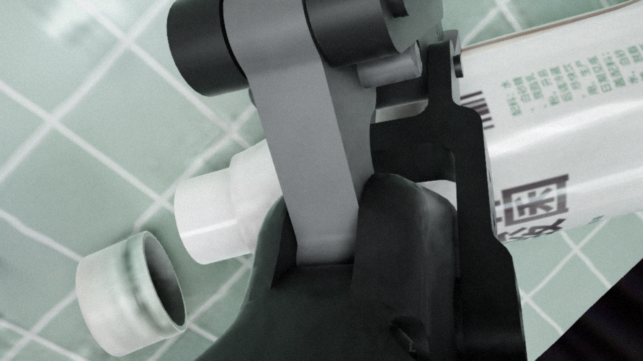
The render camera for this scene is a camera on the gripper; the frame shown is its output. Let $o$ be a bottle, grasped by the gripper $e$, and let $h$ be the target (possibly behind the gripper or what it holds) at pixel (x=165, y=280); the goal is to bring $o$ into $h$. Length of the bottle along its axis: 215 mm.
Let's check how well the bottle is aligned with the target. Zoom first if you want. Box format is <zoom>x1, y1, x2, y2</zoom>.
<zoom>30, 31, 360, 361</zoom>
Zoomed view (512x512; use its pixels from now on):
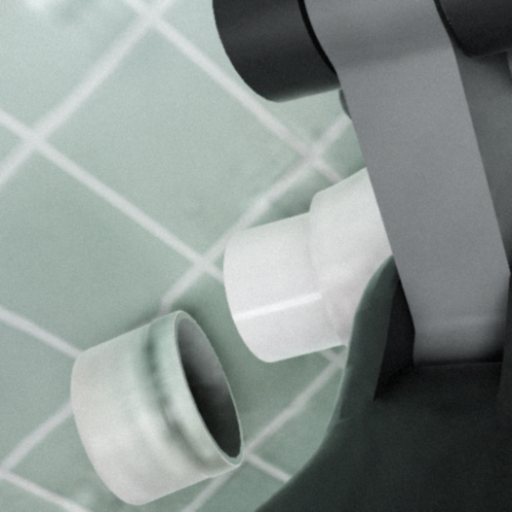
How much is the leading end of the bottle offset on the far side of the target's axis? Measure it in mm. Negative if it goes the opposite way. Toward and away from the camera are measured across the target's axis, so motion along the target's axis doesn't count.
-5.2
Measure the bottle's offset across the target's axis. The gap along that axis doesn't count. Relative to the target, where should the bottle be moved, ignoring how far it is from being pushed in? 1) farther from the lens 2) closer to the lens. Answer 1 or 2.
1
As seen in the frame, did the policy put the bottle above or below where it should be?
Above
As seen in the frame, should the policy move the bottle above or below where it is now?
Below
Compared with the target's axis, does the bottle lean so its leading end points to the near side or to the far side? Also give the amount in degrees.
16 degrees to the far side
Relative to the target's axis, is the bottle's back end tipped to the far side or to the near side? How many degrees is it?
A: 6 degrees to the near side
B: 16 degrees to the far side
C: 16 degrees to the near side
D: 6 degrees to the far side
C
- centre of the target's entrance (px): [210, 387]
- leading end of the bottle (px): [258, 296]
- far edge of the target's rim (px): [224, 378]
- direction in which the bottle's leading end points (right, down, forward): [-0.96, 0.26, 0.14]
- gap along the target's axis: 17.9 mm
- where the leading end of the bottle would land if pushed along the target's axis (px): [180, 327]
